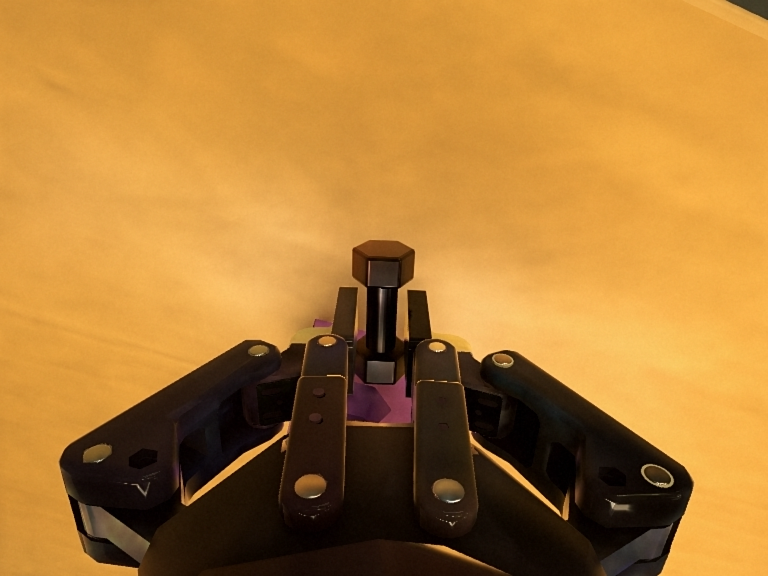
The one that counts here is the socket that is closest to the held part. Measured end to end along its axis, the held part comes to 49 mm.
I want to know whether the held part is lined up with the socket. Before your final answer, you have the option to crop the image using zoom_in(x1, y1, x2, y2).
zoom_in(260, 210, 560, 510)
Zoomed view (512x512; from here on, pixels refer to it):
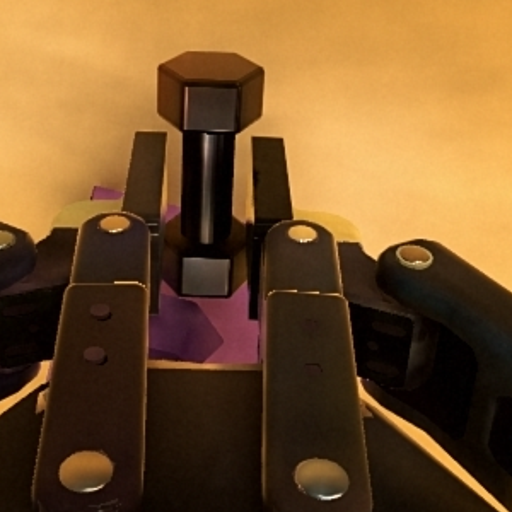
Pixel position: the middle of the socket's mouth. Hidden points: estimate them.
x=165, y=327
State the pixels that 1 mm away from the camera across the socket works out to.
2.7
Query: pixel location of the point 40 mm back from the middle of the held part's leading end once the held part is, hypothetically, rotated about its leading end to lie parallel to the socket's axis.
x=259, y=118
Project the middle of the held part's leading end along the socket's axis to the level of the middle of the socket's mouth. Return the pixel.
x=187, y=327
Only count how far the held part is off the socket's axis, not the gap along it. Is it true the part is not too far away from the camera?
No
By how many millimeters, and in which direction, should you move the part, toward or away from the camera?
3 mm toward the camera
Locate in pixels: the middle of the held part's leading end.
x=204, y=277
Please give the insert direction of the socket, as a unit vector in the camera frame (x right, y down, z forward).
[-0.28, 0.87, 0.41]
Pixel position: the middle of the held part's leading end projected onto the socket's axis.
x=181, y=277
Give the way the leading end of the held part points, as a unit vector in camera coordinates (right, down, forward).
[-0.03, 0.92, 0.40]
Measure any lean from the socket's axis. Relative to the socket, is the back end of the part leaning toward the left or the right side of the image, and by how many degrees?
Toward the left side, 15 degrees
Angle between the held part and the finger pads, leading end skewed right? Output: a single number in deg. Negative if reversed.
+1
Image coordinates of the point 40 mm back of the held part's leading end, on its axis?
x=209, y=108
